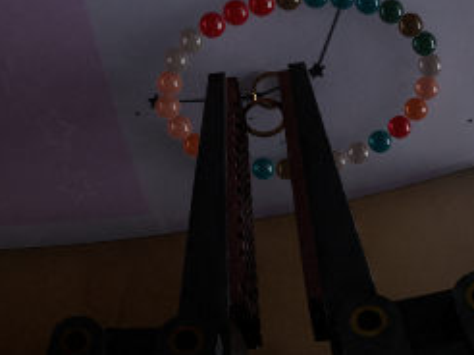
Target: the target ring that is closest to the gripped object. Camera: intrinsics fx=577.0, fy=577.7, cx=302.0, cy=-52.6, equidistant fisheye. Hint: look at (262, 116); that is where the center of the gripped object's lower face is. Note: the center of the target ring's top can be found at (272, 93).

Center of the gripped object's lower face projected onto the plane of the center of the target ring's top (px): (260, 91)
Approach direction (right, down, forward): [-0.11, -0.19, 0.98]
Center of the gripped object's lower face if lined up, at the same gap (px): (276, 117)
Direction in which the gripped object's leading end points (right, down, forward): [-0.09, -0.27, 0.96]
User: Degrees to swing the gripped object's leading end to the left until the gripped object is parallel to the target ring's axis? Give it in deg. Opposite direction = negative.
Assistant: 2
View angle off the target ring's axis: 26°
